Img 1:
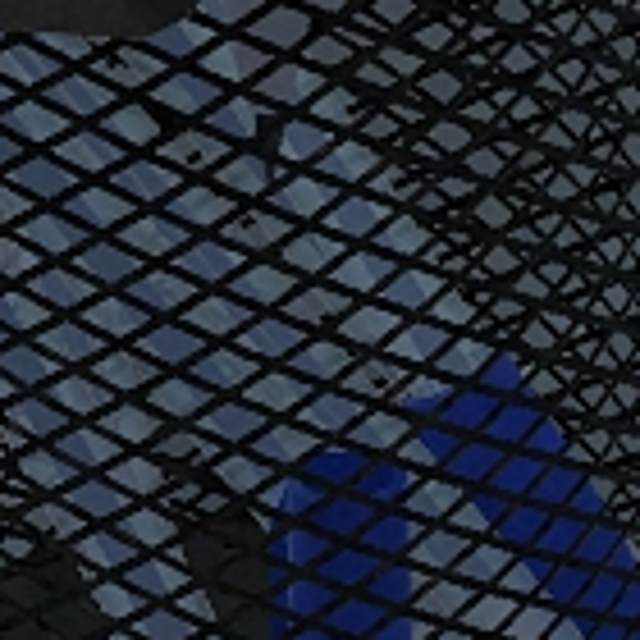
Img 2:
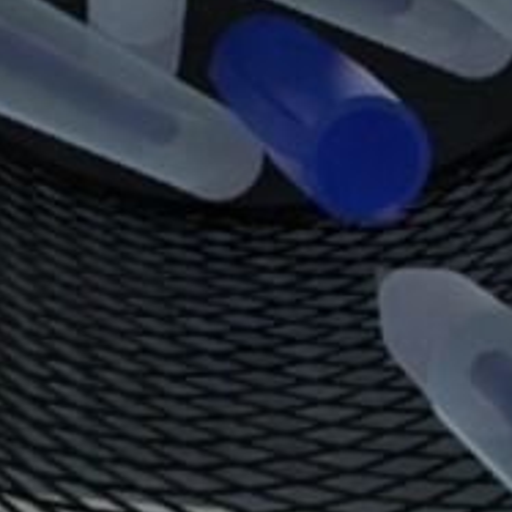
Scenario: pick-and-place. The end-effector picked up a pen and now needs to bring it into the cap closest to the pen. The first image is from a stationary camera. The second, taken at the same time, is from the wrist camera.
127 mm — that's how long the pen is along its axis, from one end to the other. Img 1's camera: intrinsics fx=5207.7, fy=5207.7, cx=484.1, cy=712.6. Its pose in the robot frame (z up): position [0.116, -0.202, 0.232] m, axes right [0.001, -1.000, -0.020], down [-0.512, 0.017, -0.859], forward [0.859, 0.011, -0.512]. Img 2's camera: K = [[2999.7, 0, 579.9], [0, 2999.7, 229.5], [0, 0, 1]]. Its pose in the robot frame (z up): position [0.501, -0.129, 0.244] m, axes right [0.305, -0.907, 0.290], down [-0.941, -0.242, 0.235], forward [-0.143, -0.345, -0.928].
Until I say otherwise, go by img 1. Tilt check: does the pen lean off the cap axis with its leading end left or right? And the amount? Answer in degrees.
1.0° left

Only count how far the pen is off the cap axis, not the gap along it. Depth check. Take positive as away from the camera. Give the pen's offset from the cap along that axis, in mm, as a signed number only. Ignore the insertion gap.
-2.5

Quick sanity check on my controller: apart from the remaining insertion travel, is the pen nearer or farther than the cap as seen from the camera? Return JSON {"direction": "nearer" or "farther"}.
{"direction": "nearer"}
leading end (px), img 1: (270, 181)
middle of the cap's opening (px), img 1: (346, 475)
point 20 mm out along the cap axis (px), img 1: (337, 241)
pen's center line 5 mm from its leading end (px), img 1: (269, 118)
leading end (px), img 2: (379, 272)
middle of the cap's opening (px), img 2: (367, 159)
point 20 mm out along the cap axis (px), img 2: (436, 226)
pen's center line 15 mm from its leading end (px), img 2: (444, 331)
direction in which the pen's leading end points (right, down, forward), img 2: [-0.31, -0.21, 0.93]
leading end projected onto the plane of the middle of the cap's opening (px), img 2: (293, 179)
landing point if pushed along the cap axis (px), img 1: (284, 493)
